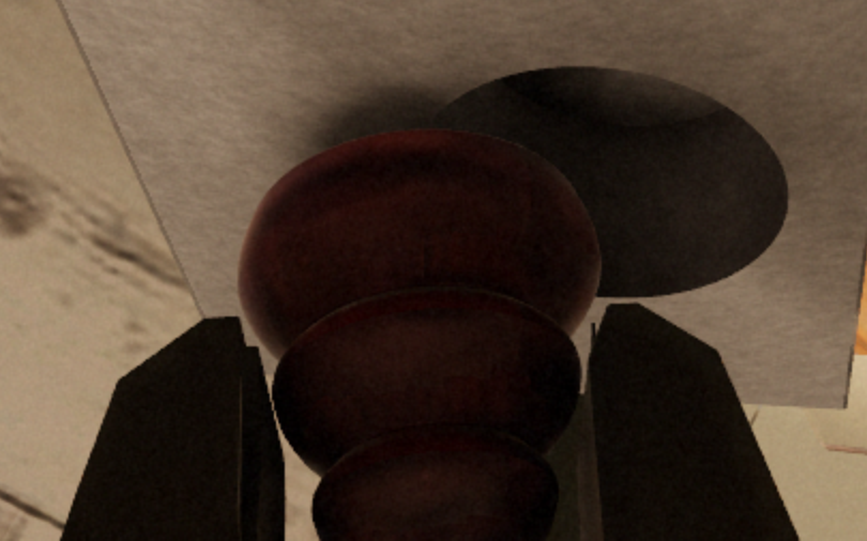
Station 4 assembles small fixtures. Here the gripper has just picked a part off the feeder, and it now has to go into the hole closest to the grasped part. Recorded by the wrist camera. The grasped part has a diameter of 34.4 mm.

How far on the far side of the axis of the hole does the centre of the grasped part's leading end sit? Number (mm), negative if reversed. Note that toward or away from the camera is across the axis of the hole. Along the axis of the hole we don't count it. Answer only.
4

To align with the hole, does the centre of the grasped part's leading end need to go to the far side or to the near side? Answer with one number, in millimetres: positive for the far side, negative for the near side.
-4

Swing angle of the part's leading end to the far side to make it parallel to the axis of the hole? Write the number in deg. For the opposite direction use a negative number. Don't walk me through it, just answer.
0
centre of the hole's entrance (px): (599, 193)
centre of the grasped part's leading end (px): (417, 211)
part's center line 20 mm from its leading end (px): (429, 392)
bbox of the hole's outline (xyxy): [414, 66, 788, 298]
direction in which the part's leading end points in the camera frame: [-0.12, -0.78, 0.61]
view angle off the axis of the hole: 53 deg
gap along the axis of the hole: 3 mm
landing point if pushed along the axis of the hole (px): (422, 185)
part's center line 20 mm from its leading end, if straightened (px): (378, 388)
